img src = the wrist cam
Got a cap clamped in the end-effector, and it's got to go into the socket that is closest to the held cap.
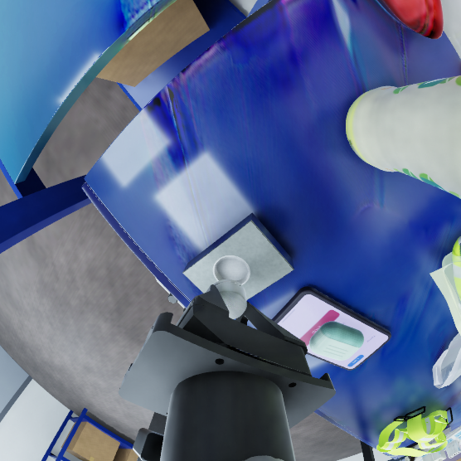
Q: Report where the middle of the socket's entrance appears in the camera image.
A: x=231, y=271
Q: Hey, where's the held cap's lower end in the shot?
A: x=227, y=294
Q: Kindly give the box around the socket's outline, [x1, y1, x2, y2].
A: [214, 256, 248, 286]
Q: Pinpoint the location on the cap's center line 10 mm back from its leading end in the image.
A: x=227, y=301
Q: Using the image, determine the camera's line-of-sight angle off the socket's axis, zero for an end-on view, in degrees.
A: 32
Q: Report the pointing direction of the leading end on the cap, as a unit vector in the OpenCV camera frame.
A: [-0.03, -0.32, 0.95]
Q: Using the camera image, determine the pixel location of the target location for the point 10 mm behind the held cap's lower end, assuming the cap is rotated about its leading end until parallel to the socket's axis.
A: x=226, y=301
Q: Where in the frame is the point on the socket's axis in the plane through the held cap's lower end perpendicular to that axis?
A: x=227, y=288
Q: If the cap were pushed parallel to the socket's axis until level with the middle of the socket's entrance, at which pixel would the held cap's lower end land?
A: x=231, y=278
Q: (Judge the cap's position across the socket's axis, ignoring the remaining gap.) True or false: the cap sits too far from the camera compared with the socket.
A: True
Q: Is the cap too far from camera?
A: Yes
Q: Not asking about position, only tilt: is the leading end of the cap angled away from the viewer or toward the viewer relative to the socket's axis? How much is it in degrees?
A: 2° away
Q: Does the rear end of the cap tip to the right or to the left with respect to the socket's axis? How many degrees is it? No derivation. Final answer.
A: 7° right
